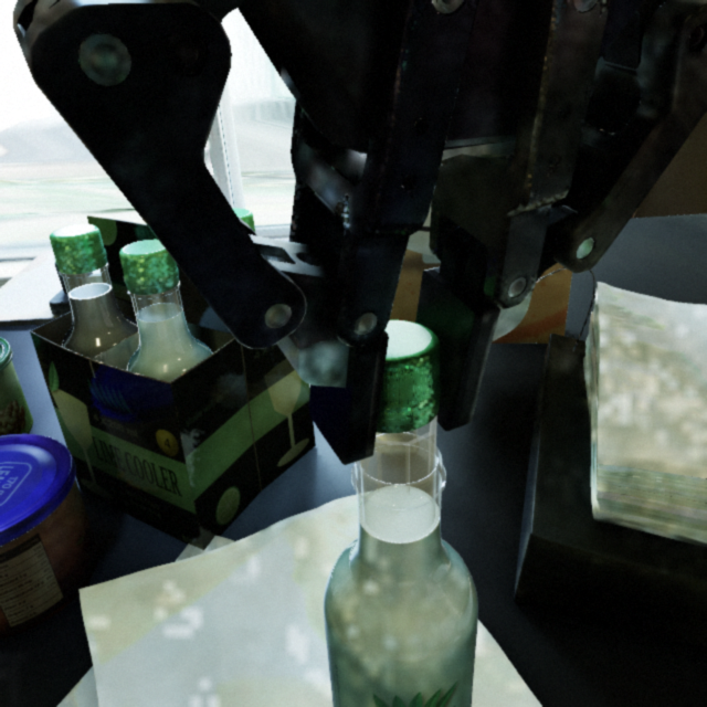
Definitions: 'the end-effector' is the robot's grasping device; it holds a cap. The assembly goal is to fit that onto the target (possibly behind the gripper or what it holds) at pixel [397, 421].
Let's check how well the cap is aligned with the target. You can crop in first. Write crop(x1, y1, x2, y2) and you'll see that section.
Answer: crop(320, 300, 490, 470)
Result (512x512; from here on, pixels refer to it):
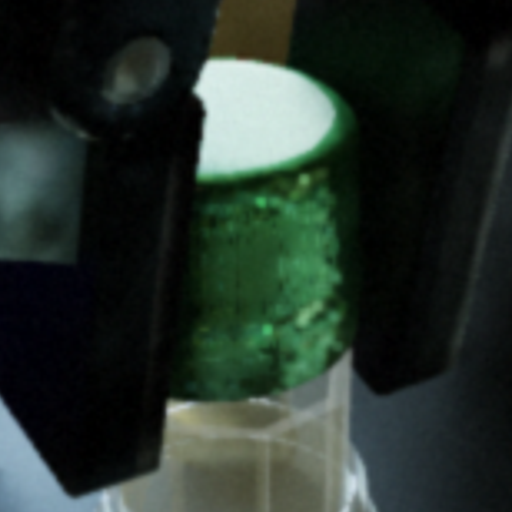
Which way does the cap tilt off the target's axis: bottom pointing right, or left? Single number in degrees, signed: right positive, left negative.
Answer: +0.2
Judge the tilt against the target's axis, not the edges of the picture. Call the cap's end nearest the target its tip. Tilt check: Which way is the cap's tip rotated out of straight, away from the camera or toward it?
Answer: The tip is rotated 1.5° toward the camera.
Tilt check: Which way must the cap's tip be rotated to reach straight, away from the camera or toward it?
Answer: The tip must be rotated 1.5° away from the camera.
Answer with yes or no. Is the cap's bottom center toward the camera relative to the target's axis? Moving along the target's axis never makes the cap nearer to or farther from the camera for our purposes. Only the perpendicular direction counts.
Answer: no
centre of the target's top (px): (231, 366)
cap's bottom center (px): (212, 320)
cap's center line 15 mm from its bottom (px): (208, 166)
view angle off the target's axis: 54.5°
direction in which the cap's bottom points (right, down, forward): [0.05, 0.89, 0.46]
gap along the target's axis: 0.0021 m
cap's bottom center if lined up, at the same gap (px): (231, 346)
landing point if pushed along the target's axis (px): (212, 341)
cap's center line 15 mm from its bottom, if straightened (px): (209, 169)
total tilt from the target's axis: 1.5°
